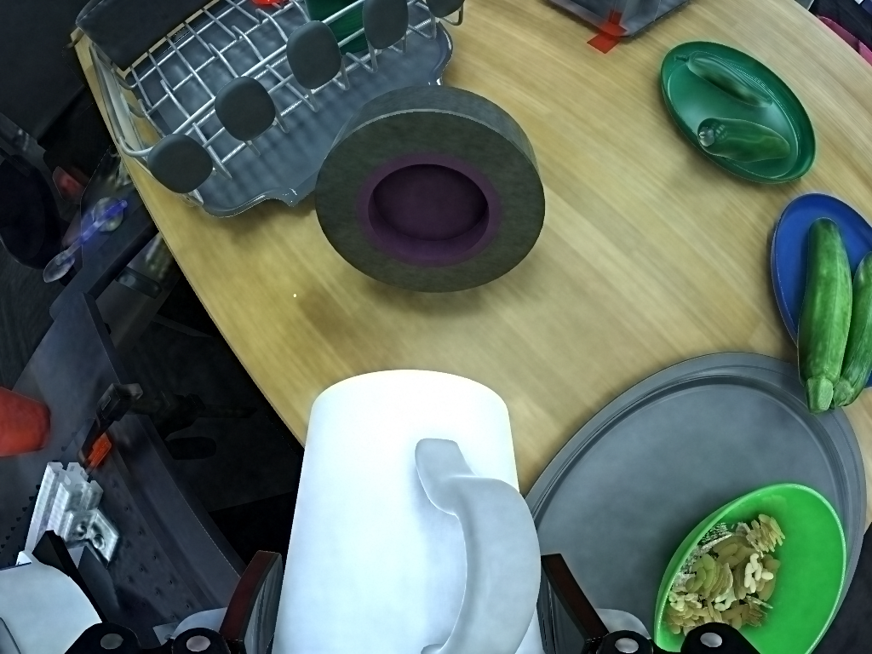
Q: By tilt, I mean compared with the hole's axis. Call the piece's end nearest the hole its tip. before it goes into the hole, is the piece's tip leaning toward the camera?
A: no
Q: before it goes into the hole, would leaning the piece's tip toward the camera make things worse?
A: no
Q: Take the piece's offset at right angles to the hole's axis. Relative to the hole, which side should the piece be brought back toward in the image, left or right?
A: Left
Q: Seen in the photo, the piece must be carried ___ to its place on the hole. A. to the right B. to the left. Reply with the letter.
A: B
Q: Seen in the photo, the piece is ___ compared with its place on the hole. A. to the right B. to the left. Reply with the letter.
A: A
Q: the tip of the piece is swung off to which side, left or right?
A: left
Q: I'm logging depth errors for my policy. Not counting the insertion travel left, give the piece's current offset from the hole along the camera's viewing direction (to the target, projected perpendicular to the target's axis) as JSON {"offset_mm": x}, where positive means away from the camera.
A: {"offset_mm": -17.4}
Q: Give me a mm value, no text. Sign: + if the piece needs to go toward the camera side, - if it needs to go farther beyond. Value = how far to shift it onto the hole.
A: -17.4
